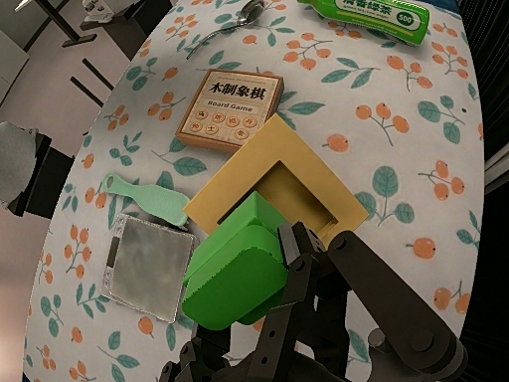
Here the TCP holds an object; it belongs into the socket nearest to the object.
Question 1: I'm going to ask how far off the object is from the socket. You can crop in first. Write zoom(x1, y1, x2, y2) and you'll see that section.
zoom(150, 90, 420, 360)
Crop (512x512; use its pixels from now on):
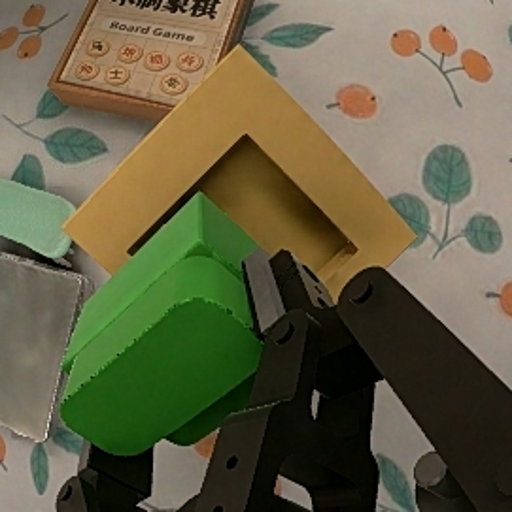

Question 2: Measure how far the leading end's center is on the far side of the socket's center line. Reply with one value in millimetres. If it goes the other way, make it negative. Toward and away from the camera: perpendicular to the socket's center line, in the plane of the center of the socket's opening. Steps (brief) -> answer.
Leading end at (202, 304), socket at (244, 251)
Gap along the axis ≈ 20.1 mm
Pushed straight in, it lands at (202, 283)
Its miss has a component of 27.4 px away from the camera
Scale that way ≈ 2.34 px/mm
Offset = 27.4 / 2.34 = 11.7 mm
So: +11.7

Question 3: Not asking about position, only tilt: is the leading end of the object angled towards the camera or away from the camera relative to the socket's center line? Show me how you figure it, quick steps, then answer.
Leading end at (202, 304)
50 mm back along its center line: (204, 397)
If it were straight, that would be at (201, 381)
The difference has a component of 17.0 px away from the camera
At about 2.91 px/mm, that's 17.0 / 2.91 = 5.8 mm
Its back end leans asin(5.8 / 50) = 7° that way, so its leading end points towards the camera
So: towards

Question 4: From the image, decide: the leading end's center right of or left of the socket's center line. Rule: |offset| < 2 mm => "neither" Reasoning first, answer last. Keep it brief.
Leading end at (202, 304), socket at (244, 251)
Gap along the axis ≈ 20.1 mm
Pushed straight in, it lands at (202, 283)
Its miss has a component of 44.8 px left
Scale that way ≈ 2.53 px/mm
Offset = 44.8 / 2.53 = 17.7 mm
So: left
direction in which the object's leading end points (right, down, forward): [0.00, -0.32, 0.95]
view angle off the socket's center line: 20°
